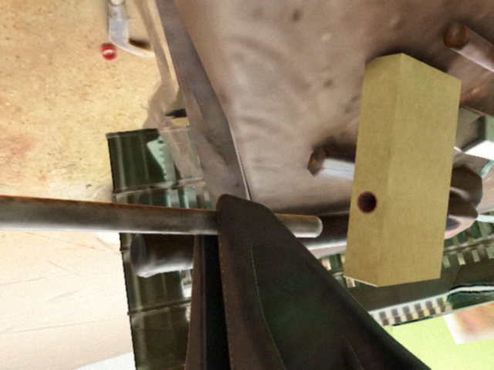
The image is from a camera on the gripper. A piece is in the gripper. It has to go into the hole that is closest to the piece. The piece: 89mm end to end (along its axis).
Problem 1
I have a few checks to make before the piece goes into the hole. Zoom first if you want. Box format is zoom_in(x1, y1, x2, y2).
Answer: zoom_in(280, 130, 480, 330)
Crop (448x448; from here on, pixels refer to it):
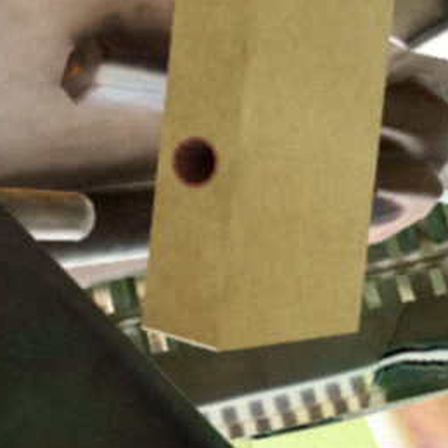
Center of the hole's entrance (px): [194, 161]
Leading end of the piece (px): [75, 216]
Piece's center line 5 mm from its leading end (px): [45, 215]
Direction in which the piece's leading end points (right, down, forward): [0.78, 0.09, 0.62]
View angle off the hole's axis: 35.0°
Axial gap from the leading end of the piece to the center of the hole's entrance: 32.8 mm
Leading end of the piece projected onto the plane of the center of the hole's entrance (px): [237, 217]
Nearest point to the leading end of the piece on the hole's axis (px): [33, 151]
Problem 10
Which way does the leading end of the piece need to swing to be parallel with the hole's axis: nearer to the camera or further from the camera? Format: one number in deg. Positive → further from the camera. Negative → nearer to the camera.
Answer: 0.9
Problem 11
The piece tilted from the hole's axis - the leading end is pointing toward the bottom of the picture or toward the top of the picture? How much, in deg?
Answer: 1.5° down
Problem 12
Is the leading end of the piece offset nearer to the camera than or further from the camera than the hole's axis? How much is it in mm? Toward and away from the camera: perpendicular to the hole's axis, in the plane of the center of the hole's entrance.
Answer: 7.1 mm nearer
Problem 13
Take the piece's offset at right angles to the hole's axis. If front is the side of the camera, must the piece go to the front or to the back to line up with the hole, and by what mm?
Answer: To the back, 7.1 mm.
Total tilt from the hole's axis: 1.8°
